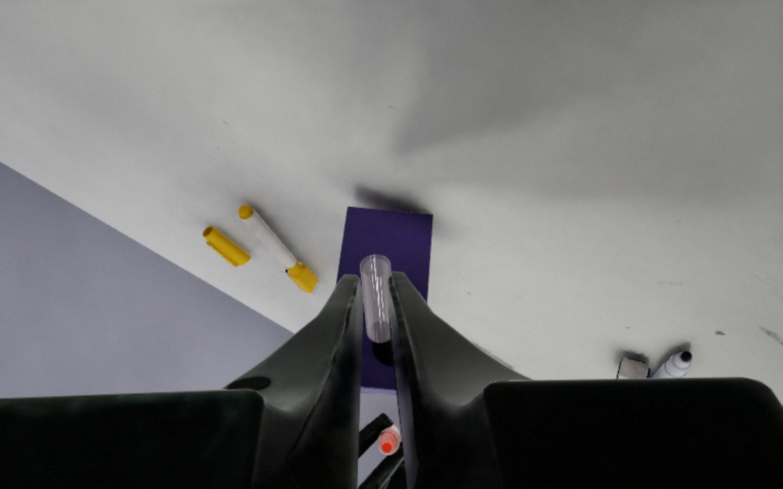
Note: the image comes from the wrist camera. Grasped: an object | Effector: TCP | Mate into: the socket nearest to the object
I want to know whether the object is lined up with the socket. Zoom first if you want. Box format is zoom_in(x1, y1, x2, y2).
zoom_in(320, 250, 460, 390)
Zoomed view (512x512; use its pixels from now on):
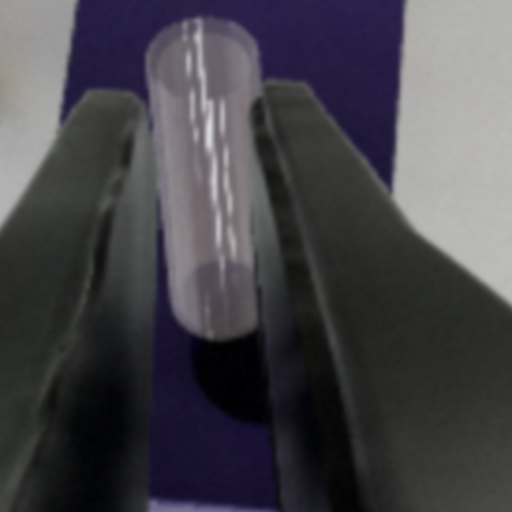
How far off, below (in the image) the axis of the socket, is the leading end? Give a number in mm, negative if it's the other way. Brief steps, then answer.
Leading end at (222, 296), socket at (263, 349)
Gap along the axis ≈ 5.3 mm
Pushed straight in, it lands at (222, 308)
Its miss has a component of 41.3 px up in the image
Scale that way ≈ 10.1 px/mm
Offset = 41.3 / 10.1 = 4.1 mm
=> -4.1
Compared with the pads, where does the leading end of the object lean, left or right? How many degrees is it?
1° right
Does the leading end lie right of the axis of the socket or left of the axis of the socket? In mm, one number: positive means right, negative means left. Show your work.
Leading end at (222, 296), socket at (263, 349)
Gap along the axis ≈ 5.3 mm
Pushed straight in, it lands at (222, 308)
Its miss has a component of 41.8 px left
Scale that way ≈ 10.17 px/mm
Offset = 41.8 / 10.17 = 4.1 mm
=> -4.1
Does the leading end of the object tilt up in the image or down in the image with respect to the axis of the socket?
down
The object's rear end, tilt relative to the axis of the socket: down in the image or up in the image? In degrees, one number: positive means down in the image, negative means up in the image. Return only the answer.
-21
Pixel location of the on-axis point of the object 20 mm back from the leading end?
(211, 167)
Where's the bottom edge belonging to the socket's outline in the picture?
(263, 424)
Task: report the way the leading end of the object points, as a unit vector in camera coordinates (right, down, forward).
[0.03, 0.70, 0.71]
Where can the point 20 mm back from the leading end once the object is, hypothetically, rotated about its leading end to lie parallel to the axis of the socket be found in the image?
(222, 245)
